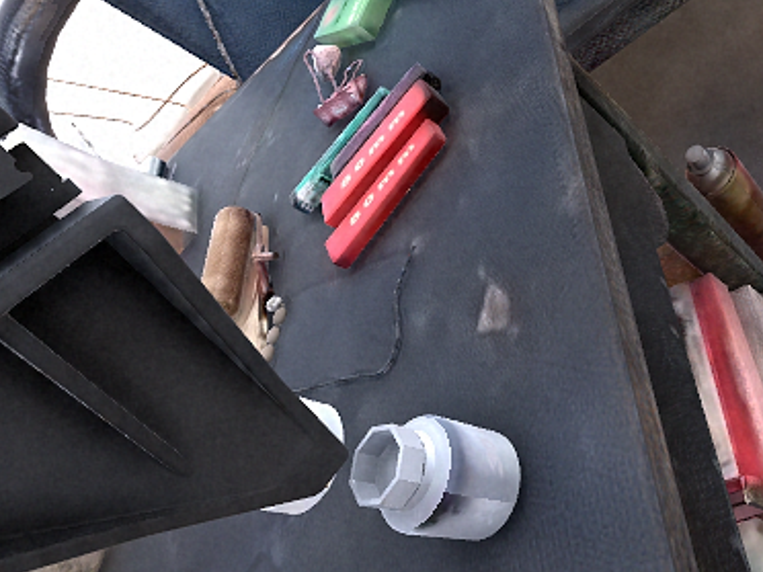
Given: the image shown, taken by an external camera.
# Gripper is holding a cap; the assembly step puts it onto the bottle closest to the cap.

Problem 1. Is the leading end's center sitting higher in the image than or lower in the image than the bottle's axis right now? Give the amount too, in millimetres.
Lower, 1.7 mm
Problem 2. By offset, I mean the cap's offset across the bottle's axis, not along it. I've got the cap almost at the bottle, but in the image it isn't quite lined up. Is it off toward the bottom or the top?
bottom
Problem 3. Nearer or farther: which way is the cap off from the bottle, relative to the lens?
Farther
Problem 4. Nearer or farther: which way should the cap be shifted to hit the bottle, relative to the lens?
Nearer
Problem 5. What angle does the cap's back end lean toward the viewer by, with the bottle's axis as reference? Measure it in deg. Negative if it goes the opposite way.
0
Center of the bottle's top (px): [375, 463]
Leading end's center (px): [314, 458]
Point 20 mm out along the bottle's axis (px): [309, 450]
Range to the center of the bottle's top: 18.3 cm
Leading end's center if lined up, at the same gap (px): [332, 455]
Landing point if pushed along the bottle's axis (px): [357, 466]
